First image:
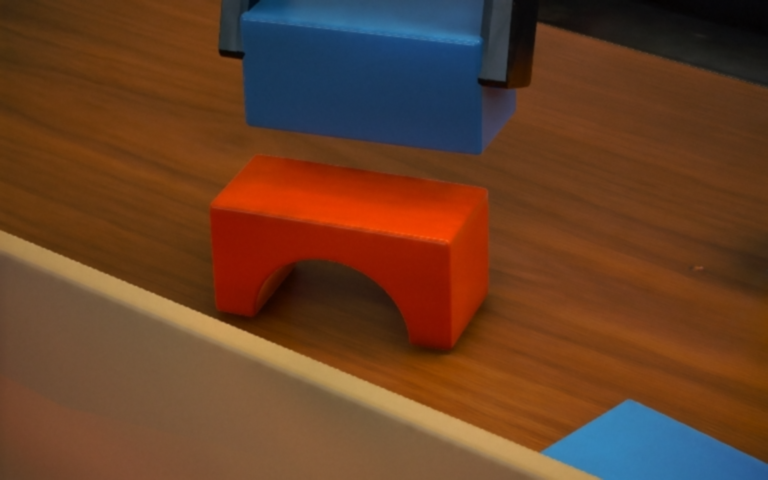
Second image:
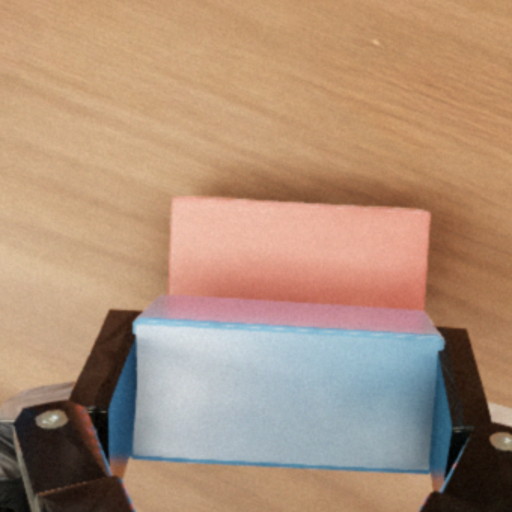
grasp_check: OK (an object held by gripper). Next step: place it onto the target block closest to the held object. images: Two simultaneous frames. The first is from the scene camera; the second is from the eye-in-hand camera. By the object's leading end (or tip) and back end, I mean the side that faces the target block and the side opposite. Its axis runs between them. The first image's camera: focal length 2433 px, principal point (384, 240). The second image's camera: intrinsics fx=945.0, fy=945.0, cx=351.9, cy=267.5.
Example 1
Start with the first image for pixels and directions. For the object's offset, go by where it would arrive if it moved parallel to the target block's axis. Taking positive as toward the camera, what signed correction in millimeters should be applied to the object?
+19.3 mm
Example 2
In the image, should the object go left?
Yes
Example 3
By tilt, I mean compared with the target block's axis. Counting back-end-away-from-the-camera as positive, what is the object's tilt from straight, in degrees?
2 degrees
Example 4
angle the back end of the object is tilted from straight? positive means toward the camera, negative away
-2°
